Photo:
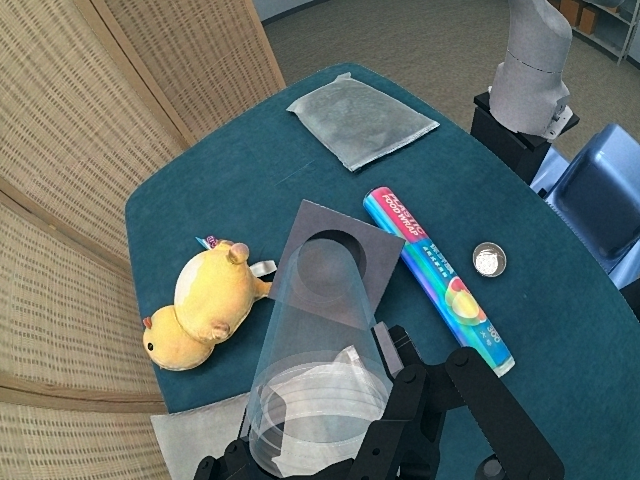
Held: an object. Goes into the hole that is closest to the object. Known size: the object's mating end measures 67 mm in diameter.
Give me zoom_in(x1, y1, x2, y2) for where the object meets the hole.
zoom_in(150, 90, 540, 480)
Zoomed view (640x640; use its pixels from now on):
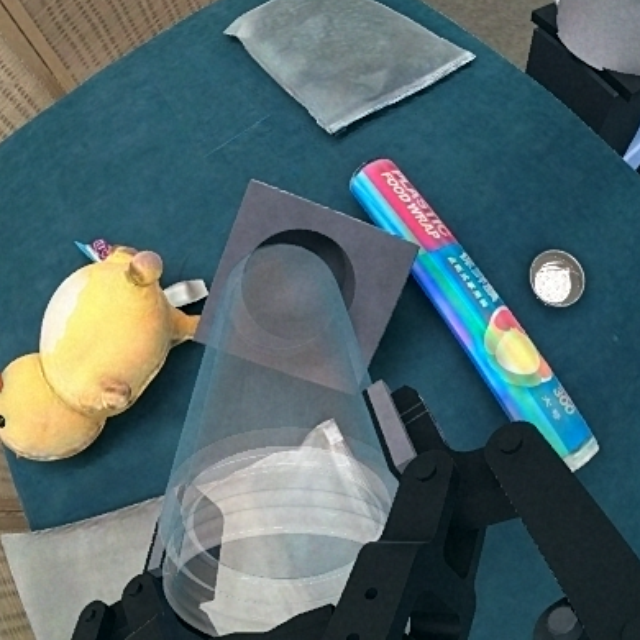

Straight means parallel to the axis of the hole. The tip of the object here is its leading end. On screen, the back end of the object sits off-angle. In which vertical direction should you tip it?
Up

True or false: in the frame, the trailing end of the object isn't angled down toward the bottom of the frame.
False

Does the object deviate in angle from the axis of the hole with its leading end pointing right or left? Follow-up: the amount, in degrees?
0°
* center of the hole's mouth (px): (298, 286)
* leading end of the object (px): (280, 298)
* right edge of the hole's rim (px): (355, 285)
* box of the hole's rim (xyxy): [241, 229, 355, 340]
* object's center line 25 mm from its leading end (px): (281, 316)
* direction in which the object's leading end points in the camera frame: [-0.01, -0.27, 0.96]

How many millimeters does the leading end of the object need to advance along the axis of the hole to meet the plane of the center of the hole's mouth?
Can't tell exactly when looking along the axis: probably 0 to 28 mm. A look from the side would help.
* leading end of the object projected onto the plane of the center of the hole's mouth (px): (280, 291)
